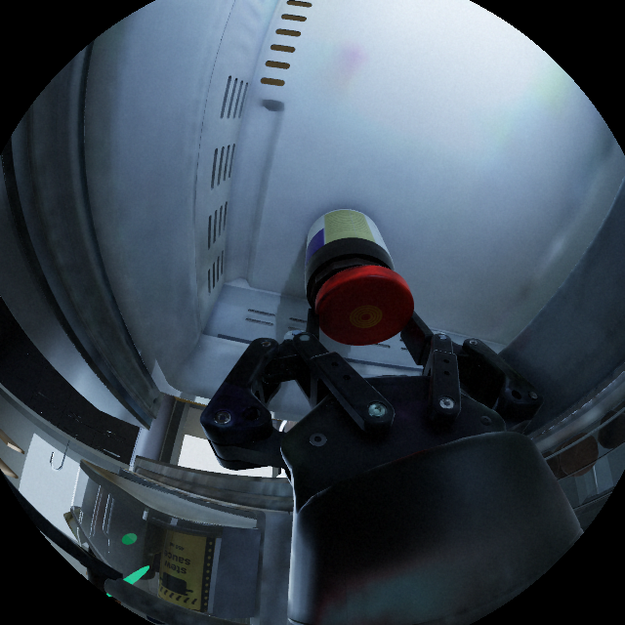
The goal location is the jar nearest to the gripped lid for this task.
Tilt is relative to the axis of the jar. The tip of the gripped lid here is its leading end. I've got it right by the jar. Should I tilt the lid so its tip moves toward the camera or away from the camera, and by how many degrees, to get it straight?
Tip away from the camera, 1.8°

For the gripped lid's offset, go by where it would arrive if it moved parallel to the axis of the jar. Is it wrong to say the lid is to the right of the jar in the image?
No

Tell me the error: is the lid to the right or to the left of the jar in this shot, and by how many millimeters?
To the right, 6.4 millimeters
